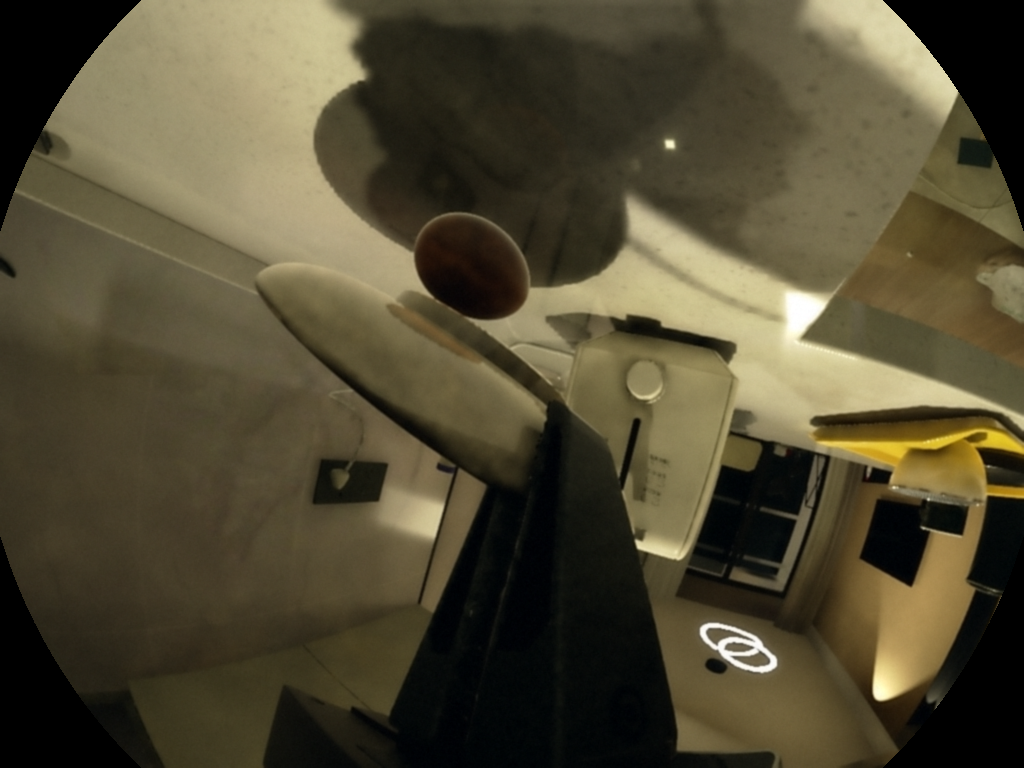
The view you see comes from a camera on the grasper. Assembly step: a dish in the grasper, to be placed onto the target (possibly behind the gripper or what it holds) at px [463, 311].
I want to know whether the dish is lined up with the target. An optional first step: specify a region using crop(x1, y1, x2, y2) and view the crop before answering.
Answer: crop(330, 200, 620, 490)
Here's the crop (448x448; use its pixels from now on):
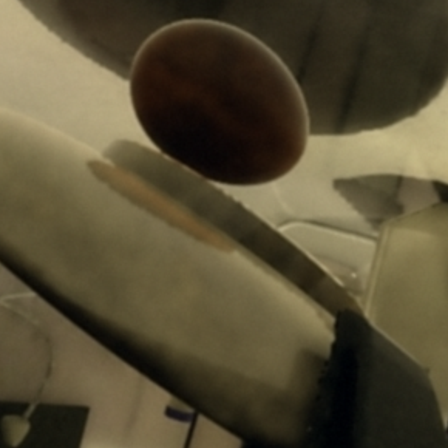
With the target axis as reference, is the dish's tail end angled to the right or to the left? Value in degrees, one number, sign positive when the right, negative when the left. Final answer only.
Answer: -19
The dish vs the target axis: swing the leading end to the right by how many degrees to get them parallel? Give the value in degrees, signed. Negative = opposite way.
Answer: -19
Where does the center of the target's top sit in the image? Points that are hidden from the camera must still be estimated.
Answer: (206,171)
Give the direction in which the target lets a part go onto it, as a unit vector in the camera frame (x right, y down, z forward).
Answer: [0.29, -0.96, 0.07]
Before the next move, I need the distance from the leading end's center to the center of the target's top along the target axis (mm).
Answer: 14.8
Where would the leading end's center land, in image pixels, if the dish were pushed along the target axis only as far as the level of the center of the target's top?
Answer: (256,187)
